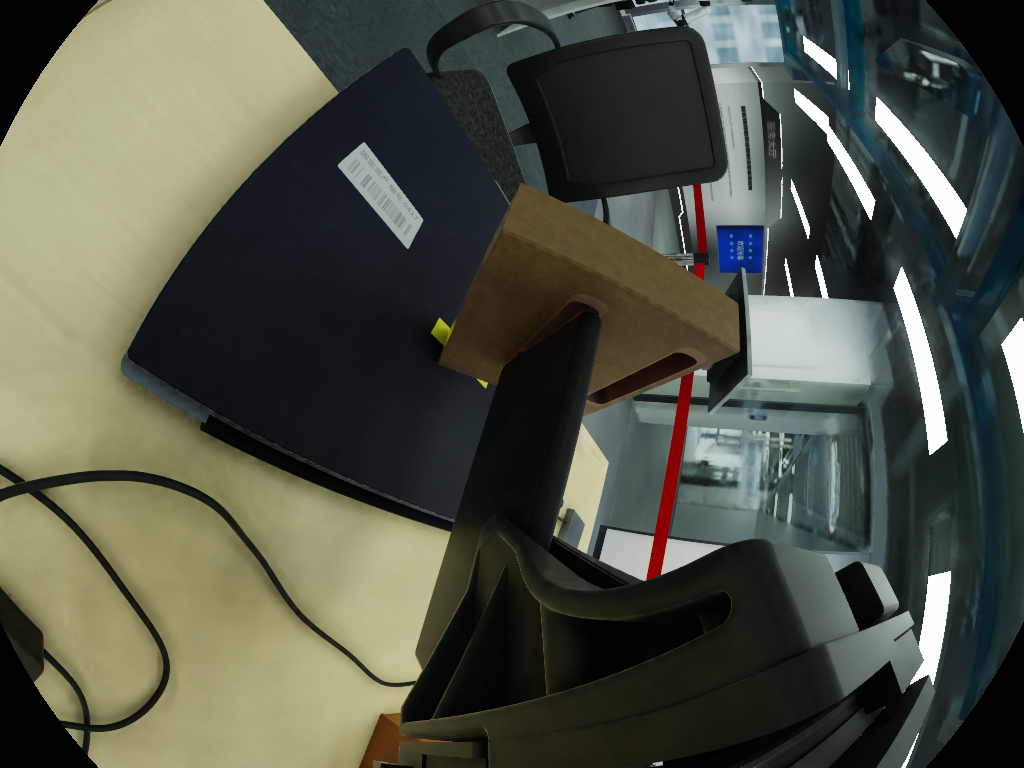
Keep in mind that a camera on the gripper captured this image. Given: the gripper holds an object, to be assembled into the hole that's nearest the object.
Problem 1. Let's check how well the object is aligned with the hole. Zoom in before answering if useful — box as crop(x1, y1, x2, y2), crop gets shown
crop(370, 240, 710, 580)
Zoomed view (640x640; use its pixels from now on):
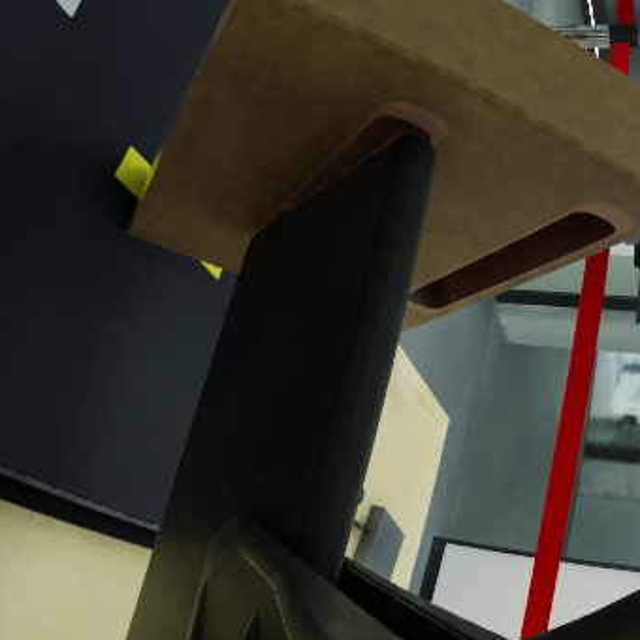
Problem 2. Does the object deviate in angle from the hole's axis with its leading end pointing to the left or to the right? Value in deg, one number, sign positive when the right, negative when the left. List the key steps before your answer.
Leading end at (330, 195)
50 mm back along its center line: (274, 391)
If it were straight, that would be at (278, 392)
The difference has a component of 4.2 px to the left
At about 4.55 px/mm, that's 4.2 / 4.55 = 0.9 mm
Its tail end leans asin(0.9 / 50) = 1° that way, so its leading end points to the right
Answer: 1
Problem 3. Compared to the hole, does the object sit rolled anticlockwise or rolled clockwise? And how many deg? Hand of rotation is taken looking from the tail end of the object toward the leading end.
5 degrees clockwise
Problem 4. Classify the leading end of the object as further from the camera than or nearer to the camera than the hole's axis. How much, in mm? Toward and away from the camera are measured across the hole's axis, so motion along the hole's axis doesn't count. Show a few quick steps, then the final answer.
Leading end at (330, 195), hole at (327, 198)
Gap along the axis ≈ 0.6 mm
Pushed straight in, it lands at (330, 193)
Its miss has a component of 5.5 px nearer to the camera
Scale that way ≈ 1.85 px/mm
Offset = 5.5 / 1.85 = 3.0 mm
Answer: 3.0 mm nearer
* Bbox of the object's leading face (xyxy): [252, 124, 440, 243]
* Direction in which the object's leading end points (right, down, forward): [0.27, -0.90, 0.35]
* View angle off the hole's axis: 63 degrees
